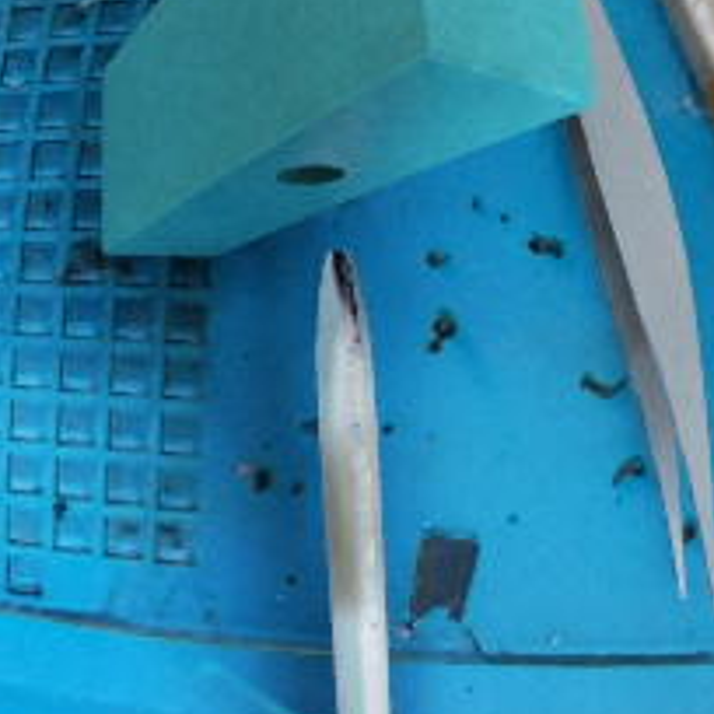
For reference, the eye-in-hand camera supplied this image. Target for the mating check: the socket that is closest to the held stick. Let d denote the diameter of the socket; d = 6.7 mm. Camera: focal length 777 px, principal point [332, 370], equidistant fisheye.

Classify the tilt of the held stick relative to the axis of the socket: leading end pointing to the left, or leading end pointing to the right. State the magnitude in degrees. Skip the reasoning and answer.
0 deg
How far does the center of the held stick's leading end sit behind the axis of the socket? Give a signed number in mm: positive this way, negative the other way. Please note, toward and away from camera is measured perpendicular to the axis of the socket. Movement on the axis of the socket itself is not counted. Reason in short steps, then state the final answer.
Leading end at [337, 250], socket at [310, 175]
Gap along the axis ≈ 5.9 mm
Pushed straight in, it lands at [334, 196]
Its miss has a component of 22.4 px away from the viewer
Scale that way ≈ 2.54 px/mm
Offset = 22.4 / 2.54 = 8.8 mm
=> 8.8
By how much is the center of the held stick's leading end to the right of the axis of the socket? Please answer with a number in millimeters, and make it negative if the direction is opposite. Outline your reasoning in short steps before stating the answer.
Leading end at [337, 250], socket at [310, 175]
Gap along the axis ≈ 5.9 mm
Pushed straight in, it lands at [334, 196]
Its miss has a component of 22.1 px to the right
Scale that way ≈ 9.97 px/mm
Offset = 22.1 / 9.97 = 2.2 mm
=> 2.2
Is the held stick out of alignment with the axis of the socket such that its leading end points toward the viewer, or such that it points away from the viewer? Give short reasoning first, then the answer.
Leading end at [337, 250]
50 mm back along its center line: [361, 687]
If it were straight, that would be at [364, 711]
The difference has a component of 20.6 px away from the viewer
At about 3.34 px/mm, that's 20.6 / 3.34 = 6.2 mm
Its tail end leans asin(6.2 / 50) = 7° that way, so its leading end points toward the viewer
=> toward
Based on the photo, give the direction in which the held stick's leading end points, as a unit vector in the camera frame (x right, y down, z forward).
[-0.06, -0.99, -0.10]
